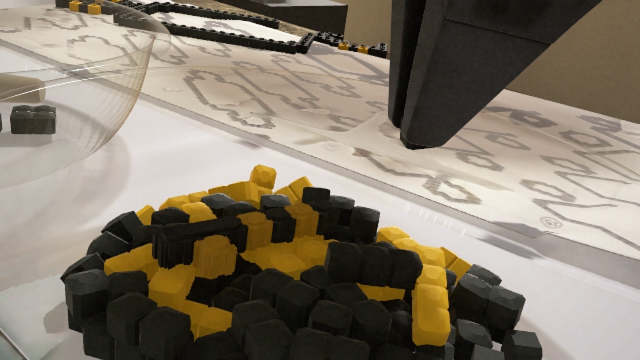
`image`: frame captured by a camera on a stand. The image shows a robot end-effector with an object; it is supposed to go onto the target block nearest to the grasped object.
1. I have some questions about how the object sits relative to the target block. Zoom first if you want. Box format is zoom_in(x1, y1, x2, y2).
zoom_in(280, 120, 500, 340)
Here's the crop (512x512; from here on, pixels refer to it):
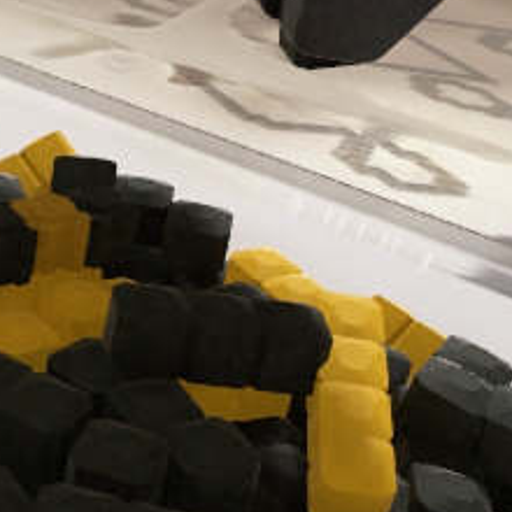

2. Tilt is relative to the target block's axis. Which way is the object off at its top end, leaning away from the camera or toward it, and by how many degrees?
Toward the camera, 7°

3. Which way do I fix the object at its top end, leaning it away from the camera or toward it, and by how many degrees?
Away from the camera, 7°

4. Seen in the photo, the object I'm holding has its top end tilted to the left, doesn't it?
Yes

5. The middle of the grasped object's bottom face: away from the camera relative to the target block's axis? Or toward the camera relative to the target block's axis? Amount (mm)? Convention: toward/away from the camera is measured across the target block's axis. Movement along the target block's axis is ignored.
3 mm away

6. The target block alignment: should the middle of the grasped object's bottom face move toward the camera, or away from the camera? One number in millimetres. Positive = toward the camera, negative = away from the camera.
3

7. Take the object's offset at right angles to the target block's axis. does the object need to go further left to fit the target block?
no

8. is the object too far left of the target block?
yes

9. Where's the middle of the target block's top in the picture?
(300, 284)

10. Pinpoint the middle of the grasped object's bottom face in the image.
(322, 51)

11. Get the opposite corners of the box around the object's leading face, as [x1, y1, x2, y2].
[275, 32, 370, 71]

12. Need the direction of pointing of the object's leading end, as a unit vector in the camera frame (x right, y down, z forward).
[0.03, 0.87, 0.48]

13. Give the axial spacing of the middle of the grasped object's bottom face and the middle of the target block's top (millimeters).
28

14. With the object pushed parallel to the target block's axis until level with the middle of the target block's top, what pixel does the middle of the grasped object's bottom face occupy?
(275, 267)
